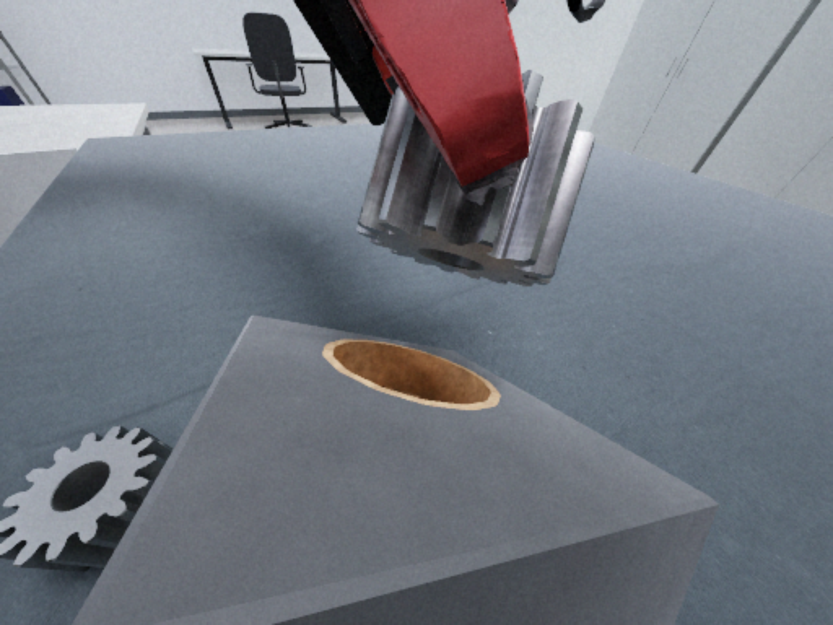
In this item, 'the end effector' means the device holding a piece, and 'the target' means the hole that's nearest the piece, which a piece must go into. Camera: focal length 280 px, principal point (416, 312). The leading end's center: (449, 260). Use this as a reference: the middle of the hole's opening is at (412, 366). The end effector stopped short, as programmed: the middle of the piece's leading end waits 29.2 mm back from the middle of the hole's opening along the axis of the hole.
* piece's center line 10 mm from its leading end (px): (462, 215)
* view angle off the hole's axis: 75.1 degrees
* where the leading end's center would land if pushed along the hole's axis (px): (415, 384)
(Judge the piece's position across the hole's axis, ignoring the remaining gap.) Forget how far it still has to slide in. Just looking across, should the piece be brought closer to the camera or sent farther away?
farther away
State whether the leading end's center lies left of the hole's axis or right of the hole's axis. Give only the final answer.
right
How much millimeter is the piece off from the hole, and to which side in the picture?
1.9 mm to the right
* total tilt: 2.0 degrees
